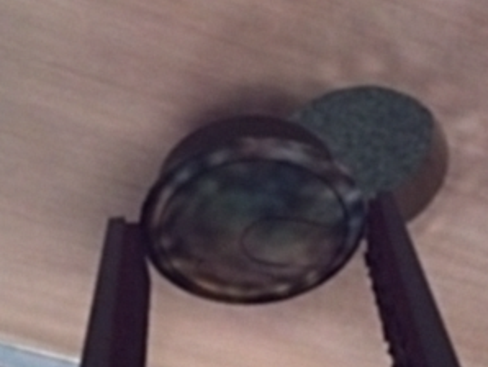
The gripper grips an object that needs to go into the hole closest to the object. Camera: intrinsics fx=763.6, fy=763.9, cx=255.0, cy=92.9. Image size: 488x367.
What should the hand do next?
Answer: Tilt the object's back end 6 degrees closer to the camera, pivoting on its leading end. Shift the object 26 mm right and 6 mm farther from the camera. Then push it straight in.
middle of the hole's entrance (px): (357, 168)
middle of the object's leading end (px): (248, 188)
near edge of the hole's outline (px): (347, 87)
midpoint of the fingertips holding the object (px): (254, 241)
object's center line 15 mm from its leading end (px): (252, 235)
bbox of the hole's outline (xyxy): [267, 87, 449, 240]
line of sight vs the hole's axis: 35 degrees
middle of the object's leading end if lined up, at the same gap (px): (364, 190)
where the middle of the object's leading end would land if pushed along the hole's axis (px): (247, 166)
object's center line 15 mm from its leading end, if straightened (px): (251, 229)
